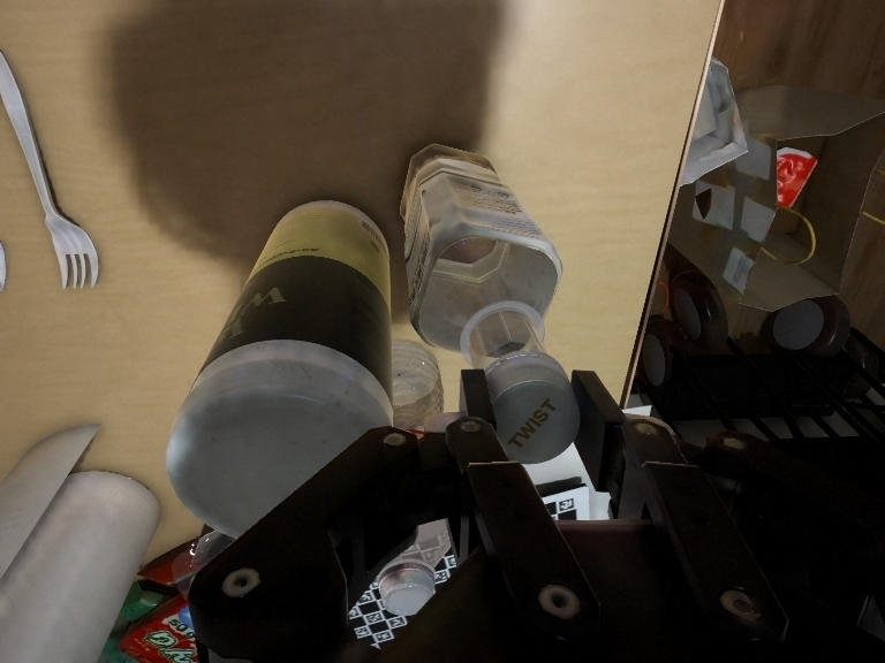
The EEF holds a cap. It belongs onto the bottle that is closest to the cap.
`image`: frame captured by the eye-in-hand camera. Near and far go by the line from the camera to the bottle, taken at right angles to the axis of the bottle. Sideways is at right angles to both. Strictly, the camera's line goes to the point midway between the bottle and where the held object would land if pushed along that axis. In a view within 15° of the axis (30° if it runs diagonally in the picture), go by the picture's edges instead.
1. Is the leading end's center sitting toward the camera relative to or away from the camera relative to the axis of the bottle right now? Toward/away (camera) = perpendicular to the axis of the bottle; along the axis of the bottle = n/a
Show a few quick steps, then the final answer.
Leading end at (521, 392), bottle at (513, 369)
Gap along the axis ≈ 5.9 mm
Pushed straight on, it lands at (517, 382)
Its miss has a component of 12.9 px away from the camera
Scale that way ≈ 2.27 px/mm
Offset = 12.9 / 2.27 = 5.7 mm
So: away

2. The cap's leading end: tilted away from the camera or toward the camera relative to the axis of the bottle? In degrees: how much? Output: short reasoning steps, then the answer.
Leading end at (521, 392)
20 mm back along its center line: (532, 421)
If it were straight, that would be at (536, 432)
The difference has a component of 10.5 px toward the camera
At about 2.4 px/mm, that's 10.5 / 2.4 = 4.4 mm
Its back end leans asin(4.4 / 20) = 13° that way, so its leading end points away from the camera
So: 13° away

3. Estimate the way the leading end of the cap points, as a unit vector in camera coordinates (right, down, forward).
[-0.02, -0.33, 0.94]

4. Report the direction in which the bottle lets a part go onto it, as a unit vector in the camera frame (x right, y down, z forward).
[-0.10, -0.52, 0.85]

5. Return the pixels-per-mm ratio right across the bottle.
2.9
